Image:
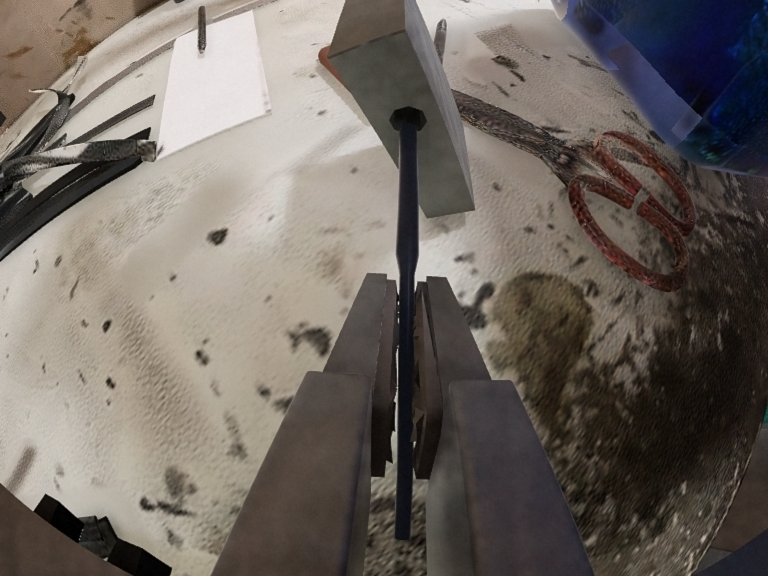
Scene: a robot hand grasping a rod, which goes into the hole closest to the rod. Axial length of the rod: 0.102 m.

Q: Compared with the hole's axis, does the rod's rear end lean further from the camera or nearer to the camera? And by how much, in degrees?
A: 7° nearer

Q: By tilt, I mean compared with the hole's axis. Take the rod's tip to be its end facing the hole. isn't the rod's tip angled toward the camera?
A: no

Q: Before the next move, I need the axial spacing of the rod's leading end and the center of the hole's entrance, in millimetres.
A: 2.4

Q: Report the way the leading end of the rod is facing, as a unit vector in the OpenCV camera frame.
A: [0.04, -0.88, 0.48]

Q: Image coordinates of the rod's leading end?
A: [408, 129]

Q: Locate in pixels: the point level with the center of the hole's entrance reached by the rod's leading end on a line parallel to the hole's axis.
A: [408, 124]

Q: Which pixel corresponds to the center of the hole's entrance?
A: [408, 120]

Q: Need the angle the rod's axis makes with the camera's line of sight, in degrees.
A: 35

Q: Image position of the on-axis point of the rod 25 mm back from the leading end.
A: [408, 186]

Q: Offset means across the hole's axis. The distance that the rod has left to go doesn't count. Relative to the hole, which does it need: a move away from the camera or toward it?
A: toward

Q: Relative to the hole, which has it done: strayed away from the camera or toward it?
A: away

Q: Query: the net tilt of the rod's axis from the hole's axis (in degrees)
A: 7
